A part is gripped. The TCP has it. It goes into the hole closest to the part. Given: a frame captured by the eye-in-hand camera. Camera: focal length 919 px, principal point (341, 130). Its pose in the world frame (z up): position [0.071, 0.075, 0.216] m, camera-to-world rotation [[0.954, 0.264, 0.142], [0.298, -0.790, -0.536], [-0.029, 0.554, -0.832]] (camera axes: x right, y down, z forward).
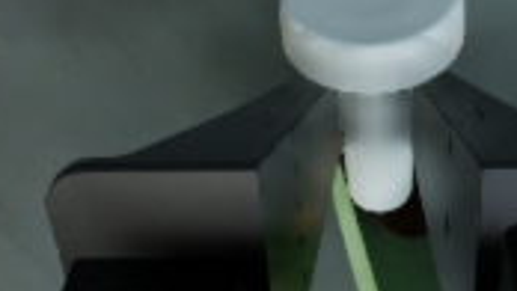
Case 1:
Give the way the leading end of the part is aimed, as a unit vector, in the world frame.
[0.34, -0.91, -0.22]

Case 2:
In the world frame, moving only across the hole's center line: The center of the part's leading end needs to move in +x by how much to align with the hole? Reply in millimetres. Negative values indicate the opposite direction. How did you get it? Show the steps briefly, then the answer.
Move right ≈ 6.7 mm, along [0.94, 0.34, 0.01]
Move away from the camera ≈ -1.5 mm, along [-0.08, 0.26, -0.96]
x: 6.7 × 0.94 + -1.5 × -0.08 = 6.4 mm
=> 6.4

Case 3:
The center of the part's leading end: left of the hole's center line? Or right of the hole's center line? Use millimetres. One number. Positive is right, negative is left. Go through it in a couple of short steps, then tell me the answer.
Leading end at (380, 188), hole at (411, 207)
Gap along the axis ≈ 5.2 mm
Pushed straight in, it lands at (380, 202)
Its miss has a component of 30.4 px left
Scale that way ≈ 4.51 px/mm
Offset = 30.4 / 4.51 = 6.7 mm
=> -6.7

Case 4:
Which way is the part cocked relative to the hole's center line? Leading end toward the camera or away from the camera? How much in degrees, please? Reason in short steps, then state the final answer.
If it were straight, the part would be seen about 37° from end-on
It's seen about 40° from end-on
Its tail end leans 40 - 37 = 3° away from the camera, so its leading end points toward the camera
=> toward, 3 degrees

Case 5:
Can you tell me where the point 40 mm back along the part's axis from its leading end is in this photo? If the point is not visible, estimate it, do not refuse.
(373, 50)

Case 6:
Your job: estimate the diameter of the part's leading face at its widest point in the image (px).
63 px

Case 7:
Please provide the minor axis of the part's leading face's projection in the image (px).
48 px

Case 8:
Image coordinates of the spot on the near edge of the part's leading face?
(380, 212)

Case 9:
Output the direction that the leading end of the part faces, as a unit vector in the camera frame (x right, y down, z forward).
[0.06, 0.69, 0.72]
